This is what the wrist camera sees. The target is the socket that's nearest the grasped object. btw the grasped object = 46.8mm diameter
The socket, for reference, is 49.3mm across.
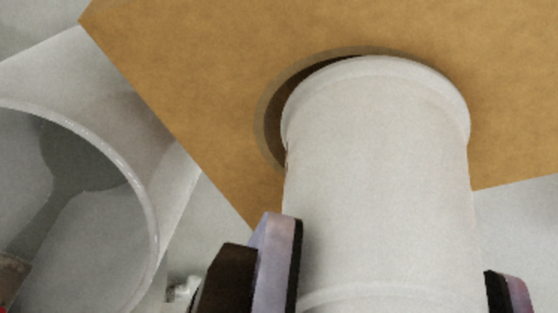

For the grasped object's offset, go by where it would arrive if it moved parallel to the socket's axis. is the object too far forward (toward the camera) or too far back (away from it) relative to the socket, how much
too far forward, 2 mm
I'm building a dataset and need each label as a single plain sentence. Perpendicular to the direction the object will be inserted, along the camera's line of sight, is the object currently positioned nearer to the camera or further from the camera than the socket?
It is positioned nearer to the camera.
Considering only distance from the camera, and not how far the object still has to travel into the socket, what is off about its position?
It is too close to the camera
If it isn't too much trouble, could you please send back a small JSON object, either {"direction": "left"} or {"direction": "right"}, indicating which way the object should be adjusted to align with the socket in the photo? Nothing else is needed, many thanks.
{"direction": "left"}
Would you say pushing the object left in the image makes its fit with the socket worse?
No
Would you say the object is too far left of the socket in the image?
No
